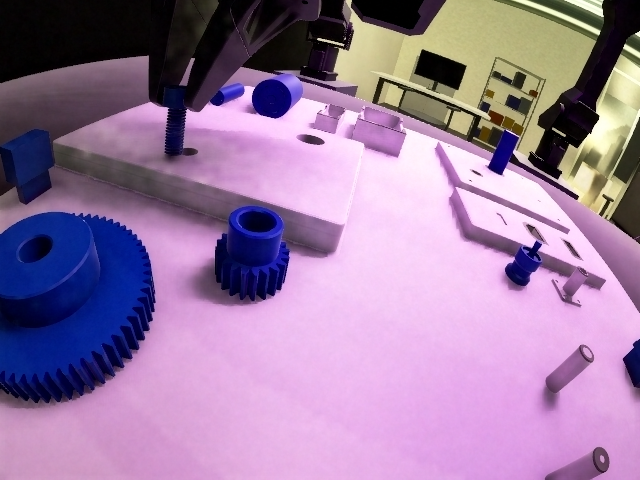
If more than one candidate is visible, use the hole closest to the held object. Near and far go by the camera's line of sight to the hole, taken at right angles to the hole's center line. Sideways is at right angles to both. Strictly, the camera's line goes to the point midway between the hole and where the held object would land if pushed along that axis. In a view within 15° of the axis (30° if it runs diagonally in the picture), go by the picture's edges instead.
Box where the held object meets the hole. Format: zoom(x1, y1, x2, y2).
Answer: zoom(110, 80, 240, 210)
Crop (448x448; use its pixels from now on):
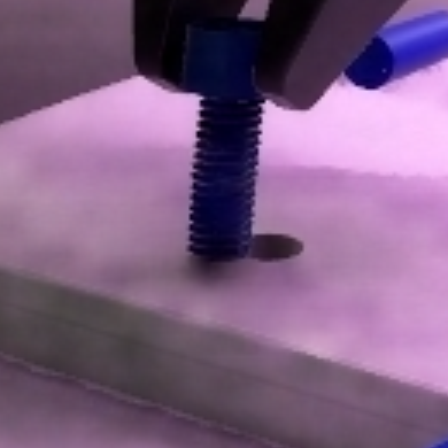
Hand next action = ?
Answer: Tilt the held object's tail end 2.4° left and 3.7° toward the camera, pivoting on its bottom. Move the held object 6.4 mm right and 5.7 mm away from the camera. Then slide it straight in.
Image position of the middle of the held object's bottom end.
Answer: [219, 251]
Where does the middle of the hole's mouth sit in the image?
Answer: [269, 246]
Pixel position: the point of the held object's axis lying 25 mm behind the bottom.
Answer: [238, 52]
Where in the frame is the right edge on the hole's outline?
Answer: [303, 246]
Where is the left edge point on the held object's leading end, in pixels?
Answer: [186, 250]
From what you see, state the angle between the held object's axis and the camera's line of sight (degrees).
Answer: 71.0°
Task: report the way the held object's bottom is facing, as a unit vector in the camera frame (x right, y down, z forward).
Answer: [-0.24, 0.83, 0.51]
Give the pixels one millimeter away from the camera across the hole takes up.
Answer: 2.9
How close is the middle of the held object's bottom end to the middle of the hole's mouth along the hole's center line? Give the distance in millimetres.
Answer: 1.7 mm
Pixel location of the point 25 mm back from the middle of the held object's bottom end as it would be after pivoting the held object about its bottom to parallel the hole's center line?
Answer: [229, 54]
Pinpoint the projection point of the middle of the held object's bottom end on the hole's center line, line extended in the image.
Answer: [269, 234]
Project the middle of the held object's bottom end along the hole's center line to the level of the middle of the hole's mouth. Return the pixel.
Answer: [219, 263]
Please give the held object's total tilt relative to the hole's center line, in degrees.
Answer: 4.4°
